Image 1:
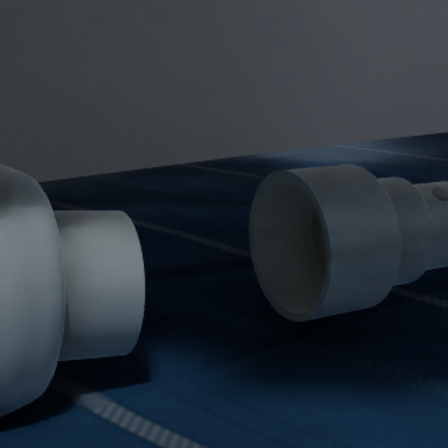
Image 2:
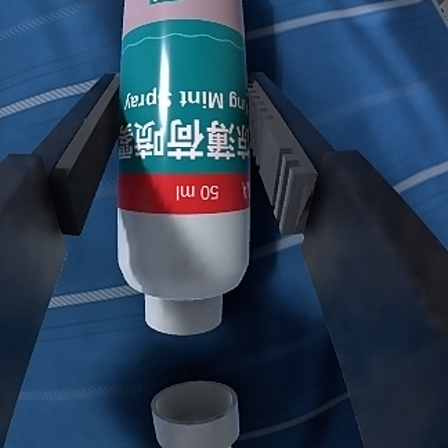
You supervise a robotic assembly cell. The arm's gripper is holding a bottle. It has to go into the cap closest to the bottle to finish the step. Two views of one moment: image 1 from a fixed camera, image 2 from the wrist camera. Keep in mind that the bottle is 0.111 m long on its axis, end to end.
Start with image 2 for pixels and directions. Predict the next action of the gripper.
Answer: Tilt the bottle's back end 6° left and 5° farther from the camera, pivoting on its leading end. Shift the bottle 1.7 mm closer to the camera. Then push it straight in.
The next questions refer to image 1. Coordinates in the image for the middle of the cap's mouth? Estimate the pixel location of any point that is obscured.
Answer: (288, 246)
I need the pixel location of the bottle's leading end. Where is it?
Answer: (120, 282)
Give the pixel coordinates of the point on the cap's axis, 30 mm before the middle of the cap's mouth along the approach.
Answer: (101, 273)
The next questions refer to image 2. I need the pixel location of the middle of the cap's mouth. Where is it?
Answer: (194, 401)
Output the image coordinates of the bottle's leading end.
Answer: (183, 318)
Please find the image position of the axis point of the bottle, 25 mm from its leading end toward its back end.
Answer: (183, 231)
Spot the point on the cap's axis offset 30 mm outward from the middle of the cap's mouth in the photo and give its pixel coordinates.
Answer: (183, 311)
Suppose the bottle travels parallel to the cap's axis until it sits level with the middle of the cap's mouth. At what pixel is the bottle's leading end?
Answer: (192, 398)
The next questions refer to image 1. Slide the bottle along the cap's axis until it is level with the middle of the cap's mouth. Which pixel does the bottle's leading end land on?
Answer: (289, 257)
